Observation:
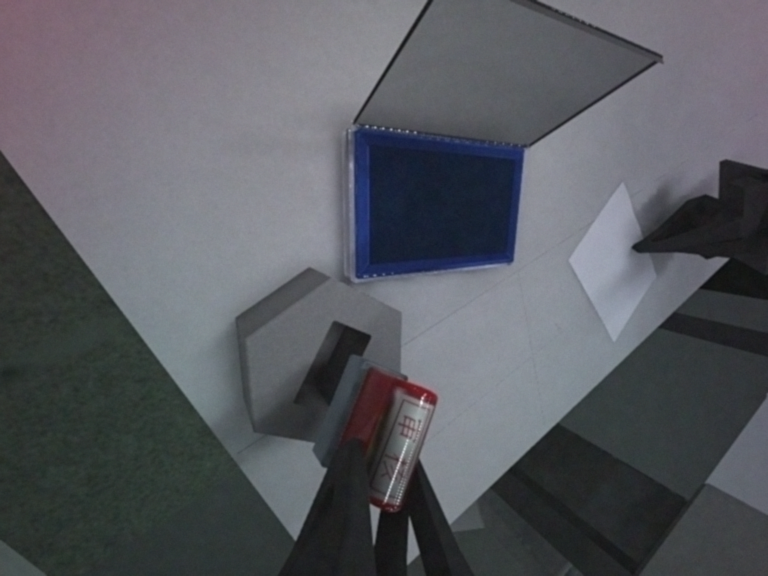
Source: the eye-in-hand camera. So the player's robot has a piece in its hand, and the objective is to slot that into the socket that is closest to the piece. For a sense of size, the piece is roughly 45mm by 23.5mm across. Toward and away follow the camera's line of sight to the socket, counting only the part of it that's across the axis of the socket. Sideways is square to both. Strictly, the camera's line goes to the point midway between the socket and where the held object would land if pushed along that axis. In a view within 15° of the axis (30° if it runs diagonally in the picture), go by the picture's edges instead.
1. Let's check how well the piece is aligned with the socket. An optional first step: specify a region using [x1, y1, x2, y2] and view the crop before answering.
[220, 240, 540, 560]
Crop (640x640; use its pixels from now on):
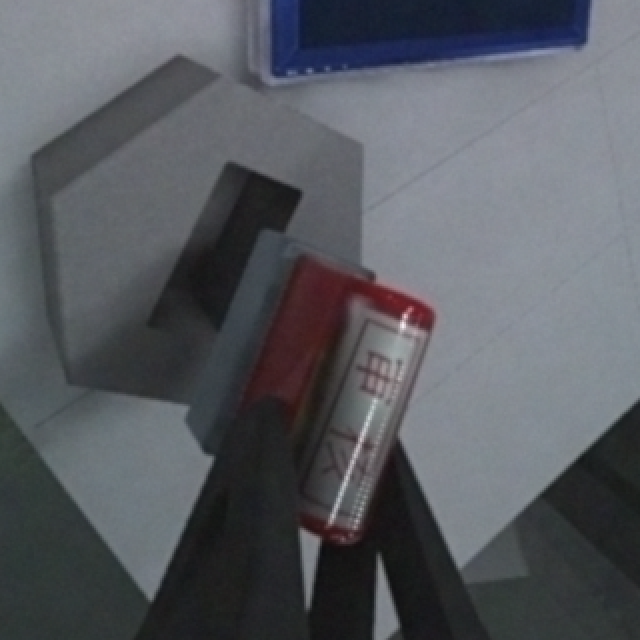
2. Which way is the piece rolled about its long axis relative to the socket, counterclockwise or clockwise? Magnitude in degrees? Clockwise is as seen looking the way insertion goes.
2 degrees clockwise
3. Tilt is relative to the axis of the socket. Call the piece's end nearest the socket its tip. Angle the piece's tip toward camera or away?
toward
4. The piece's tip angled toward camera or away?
away
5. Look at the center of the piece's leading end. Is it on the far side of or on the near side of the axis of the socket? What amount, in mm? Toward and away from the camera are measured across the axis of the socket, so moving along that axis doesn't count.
4.6 mm to the far side
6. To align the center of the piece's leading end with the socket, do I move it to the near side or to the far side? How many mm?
4.6 mm to the near side
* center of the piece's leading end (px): (268, 338)
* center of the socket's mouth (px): (228, 256)
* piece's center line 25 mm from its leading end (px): (309, 367)
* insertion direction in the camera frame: [-0.49, -0.21, 0.85]
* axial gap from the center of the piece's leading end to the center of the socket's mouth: 30.1 mm
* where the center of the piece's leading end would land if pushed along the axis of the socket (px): (221, 281)
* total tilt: 18 degrees
